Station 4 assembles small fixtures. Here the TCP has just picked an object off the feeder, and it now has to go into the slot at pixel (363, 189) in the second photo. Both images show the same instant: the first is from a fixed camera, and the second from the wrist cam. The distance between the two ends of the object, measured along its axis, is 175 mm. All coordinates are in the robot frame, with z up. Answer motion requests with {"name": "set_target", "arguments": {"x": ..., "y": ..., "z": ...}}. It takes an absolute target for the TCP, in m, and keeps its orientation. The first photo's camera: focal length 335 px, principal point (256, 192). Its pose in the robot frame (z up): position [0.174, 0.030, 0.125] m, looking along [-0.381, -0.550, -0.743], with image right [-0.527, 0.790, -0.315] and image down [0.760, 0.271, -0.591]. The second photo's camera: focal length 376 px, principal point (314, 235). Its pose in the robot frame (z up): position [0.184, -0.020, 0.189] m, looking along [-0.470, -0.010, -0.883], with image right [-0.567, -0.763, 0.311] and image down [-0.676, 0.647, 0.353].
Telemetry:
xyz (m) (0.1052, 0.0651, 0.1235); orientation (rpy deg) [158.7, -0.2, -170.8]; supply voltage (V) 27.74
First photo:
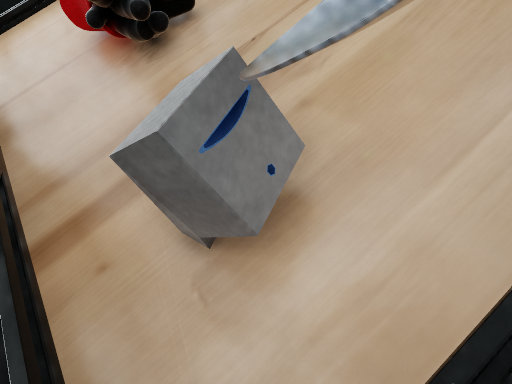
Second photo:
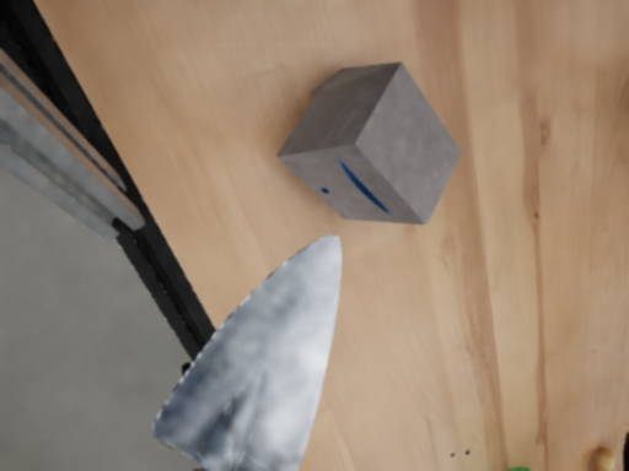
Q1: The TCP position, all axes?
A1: (0.1052, 0.0651, 0.1235)
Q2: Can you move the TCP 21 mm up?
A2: {"name": "set_target", "arguments": {"x": 0.1052, "y": 0.0651, "z": 0.1445}}
